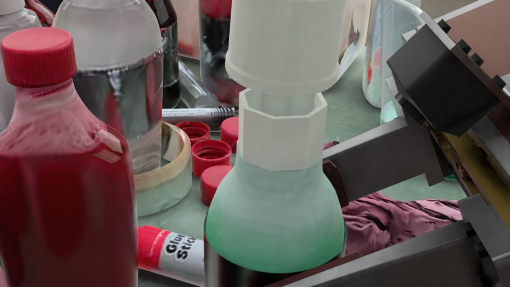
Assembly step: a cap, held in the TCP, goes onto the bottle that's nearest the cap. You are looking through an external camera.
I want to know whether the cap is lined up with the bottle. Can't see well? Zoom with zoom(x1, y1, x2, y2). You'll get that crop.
zoom(150, 0, 380, 230)
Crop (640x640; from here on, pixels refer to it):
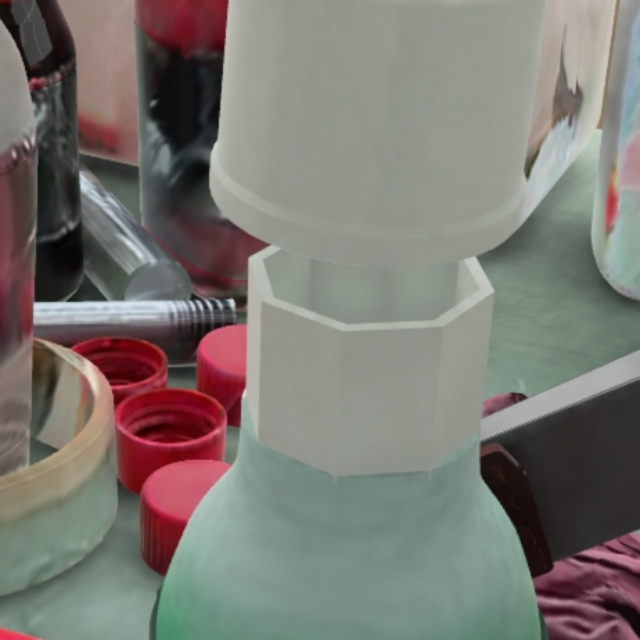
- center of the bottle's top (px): [370, 273]
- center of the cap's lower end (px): [364, 204]
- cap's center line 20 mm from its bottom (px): [386, 9]
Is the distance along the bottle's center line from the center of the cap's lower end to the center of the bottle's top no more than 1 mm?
no
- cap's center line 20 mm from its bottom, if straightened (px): [376, 7]
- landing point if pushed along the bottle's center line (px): [360, 284]
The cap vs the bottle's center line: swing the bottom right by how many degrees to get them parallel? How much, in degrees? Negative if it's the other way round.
3
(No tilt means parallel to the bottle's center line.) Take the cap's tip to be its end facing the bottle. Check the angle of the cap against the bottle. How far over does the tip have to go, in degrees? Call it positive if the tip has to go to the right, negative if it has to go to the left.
+3°
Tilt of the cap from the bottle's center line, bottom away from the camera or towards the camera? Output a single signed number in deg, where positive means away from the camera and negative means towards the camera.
1
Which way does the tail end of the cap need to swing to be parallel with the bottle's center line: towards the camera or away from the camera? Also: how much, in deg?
away, 1°
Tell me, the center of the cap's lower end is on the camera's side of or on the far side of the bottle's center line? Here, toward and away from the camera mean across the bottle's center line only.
camera's side
